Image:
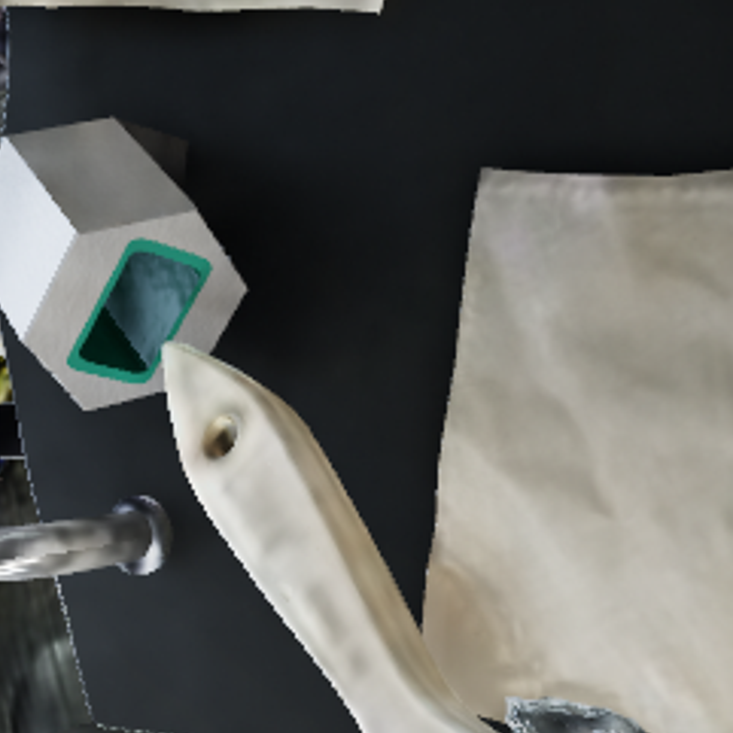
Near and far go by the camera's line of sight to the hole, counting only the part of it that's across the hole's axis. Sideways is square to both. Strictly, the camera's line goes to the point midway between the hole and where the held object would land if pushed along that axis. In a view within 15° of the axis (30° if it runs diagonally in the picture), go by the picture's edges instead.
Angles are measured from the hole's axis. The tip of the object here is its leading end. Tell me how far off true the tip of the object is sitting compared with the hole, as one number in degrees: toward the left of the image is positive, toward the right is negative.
-3.4°
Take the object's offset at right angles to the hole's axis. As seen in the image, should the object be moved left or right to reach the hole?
Left
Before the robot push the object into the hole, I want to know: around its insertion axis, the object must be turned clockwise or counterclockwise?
Counterclockwise
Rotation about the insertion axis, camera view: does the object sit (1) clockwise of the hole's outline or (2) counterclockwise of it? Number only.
1
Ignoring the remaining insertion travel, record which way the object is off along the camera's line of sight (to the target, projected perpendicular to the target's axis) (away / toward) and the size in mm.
Away, 4 mm
